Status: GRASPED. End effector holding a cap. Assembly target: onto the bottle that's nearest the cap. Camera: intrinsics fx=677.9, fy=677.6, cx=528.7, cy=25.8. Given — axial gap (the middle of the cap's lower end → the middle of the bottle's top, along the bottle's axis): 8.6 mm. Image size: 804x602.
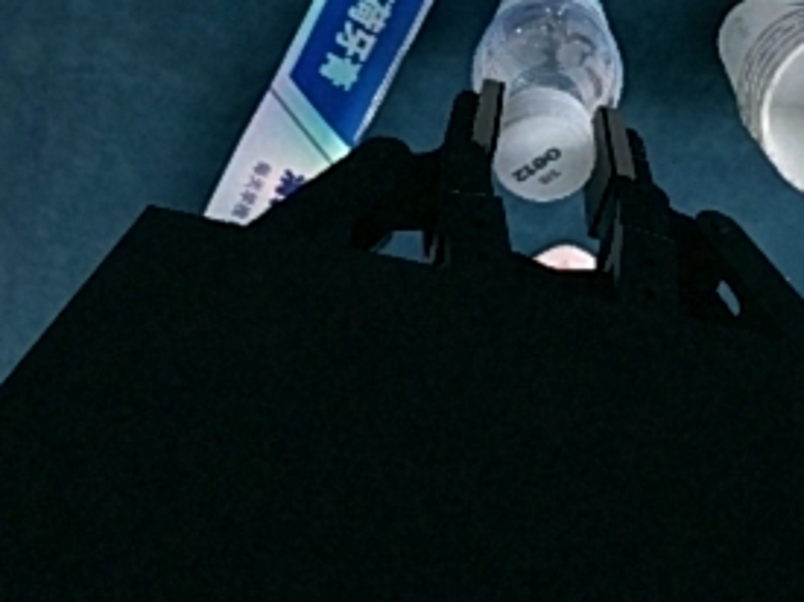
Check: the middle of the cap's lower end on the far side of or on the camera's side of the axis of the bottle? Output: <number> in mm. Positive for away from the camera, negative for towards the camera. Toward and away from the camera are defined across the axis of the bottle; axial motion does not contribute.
+0.2

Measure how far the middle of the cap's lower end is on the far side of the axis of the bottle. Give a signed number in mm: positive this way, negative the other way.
+0.2

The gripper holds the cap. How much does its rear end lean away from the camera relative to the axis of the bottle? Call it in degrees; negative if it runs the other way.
+10.9

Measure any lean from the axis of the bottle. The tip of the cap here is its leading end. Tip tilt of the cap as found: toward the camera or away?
As found, the tip is tilted 10.9° toward the camera.

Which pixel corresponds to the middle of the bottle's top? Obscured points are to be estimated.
(544,118)

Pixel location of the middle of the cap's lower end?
(542,129)

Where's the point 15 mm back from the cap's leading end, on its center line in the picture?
(542,158)

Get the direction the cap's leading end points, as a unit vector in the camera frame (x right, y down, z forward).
[0.02, -0.41, 0.91]

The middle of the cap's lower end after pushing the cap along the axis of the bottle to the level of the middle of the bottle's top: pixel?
(543,119)
